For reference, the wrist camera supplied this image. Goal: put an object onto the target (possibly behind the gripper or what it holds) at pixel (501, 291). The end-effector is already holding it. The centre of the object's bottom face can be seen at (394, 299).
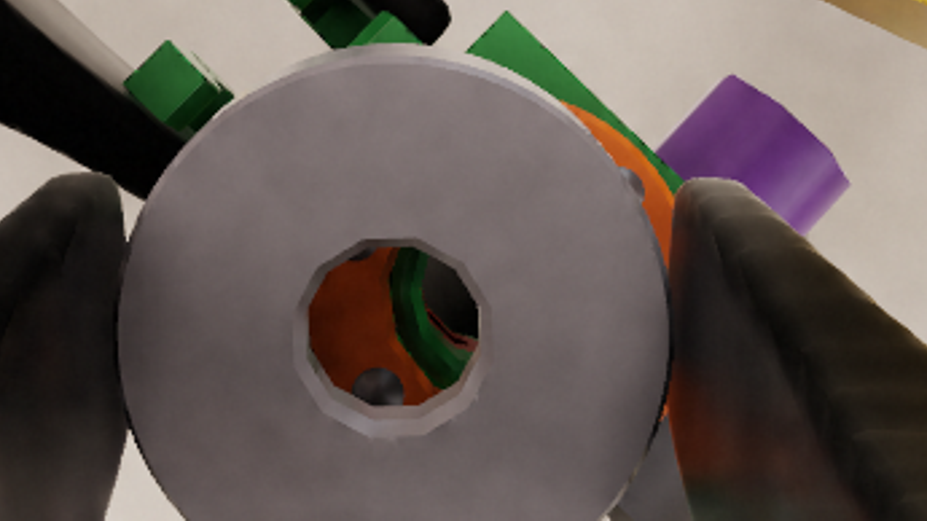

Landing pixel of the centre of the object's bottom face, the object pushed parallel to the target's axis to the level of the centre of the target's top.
(395, 289)

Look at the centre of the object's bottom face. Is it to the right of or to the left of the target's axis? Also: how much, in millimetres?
left, 10.4 mm

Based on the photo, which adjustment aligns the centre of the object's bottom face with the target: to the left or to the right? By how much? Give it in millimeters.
right, 10.4 mm

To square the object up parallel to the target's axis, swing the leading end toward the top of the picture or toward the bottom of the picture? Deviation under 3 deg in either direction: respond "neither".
down

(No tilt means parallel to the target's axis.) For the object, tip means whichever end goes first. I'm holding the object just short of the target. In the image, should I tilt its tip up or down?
Down

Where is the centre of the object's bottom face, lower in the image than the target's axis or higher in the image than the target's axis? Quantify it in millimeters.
higher, 0.2 mm

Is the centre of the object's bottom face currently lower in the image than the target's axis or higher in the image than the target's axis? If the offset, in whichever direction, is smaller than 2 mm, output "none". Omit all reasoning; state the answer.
none

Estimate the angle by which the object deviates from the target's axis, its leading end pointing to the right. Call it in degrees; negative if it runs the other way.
+1
